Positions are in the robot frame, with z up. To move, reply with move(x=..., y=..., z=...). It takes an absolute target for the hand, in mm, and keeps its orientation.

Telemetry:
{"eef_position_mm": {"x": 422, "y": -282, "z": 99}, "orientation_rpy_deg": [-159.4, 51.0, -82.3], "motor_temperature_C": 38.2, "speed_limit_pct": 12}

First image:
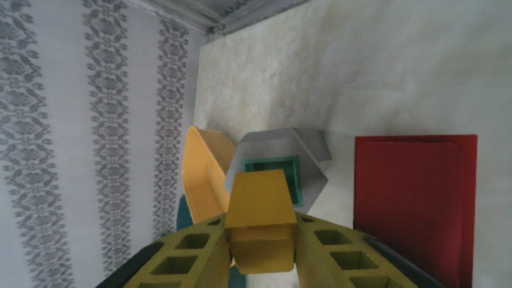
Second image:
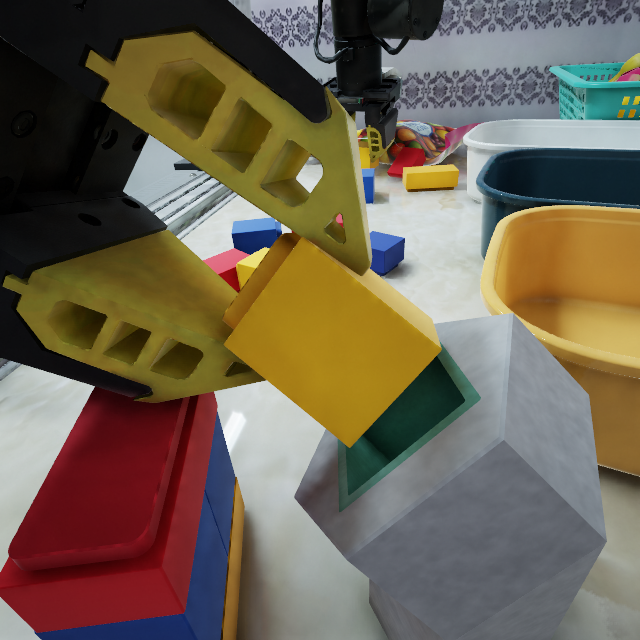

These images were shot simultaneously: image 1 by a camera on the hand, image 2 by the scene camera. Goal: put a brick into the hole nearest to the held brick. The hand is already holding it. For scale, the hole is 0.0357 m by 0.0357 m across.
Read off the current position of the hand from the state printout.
{"x": 422, "y": -282, "z": 99}
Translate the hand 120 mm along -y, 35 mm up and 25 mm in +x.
move(x=447, y=-402, z=134)
